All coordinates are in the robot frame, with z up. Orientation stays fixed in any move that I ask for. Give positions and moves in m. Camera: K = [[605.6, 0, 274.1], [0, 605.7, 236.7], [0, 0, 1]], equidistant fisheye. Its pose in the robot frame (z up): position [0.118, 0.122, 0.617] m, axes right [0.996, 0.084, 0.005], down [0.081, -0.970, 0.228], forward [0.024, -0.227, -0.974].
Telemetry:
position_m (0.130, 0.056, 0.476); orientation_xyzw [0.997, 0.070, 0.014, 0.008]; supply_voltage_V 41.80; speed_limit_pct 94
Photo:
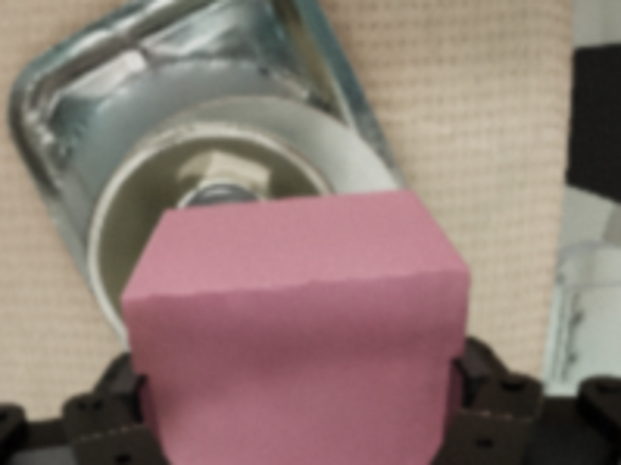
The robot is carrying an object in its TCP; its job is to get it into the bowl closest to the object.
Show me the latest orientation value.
[0.997, 0.070, 0.014, 0.008]
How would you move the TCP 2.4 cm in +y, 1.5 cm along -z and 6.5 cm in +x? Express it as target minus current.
(0.065, 0.024, -0.015)
